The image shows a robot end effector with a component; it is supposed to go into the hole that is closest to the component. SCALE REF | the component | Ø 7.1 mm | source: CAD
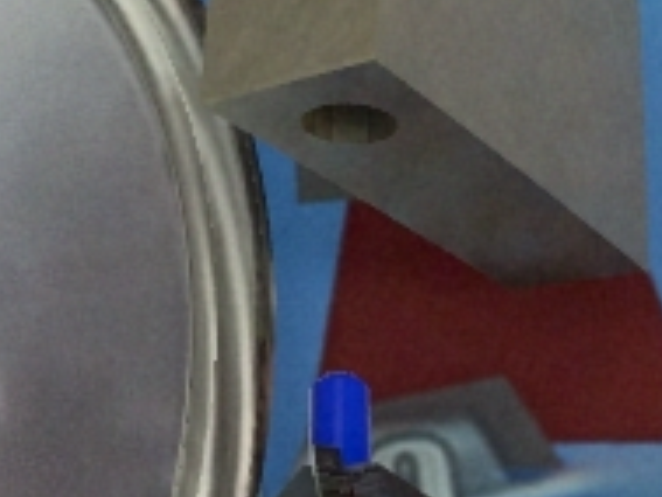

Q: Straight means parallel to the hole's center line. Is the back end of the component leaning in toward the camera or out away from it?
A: toward
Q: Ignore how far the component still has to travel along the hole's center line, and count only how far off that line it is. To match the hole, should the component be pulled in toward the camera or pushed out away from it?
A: Pulled in
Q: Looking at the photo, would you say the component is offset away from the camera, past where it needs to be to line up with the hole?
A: Yes
